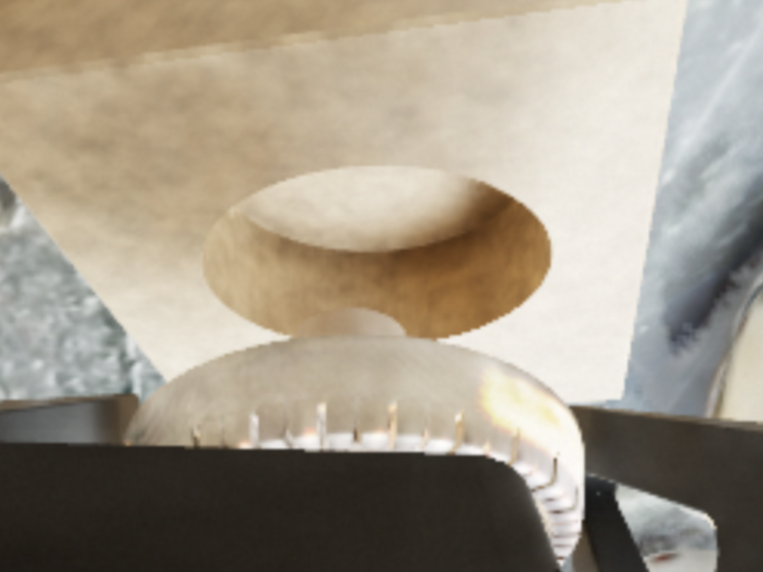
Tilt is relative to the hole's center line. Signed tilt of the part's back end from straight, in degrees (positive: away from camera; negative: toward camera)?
-9.1°

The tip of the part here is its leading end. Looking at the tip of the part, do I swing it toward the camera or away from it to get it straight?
Toward

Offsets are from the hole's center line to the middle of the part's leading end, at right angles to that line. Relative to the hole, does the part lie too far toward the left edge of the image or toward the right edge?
It lies too far toward the left edge.

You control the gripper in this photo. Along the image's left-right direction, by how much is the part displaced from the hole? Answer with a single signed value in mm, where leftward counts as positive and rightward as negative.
+4.6 mm
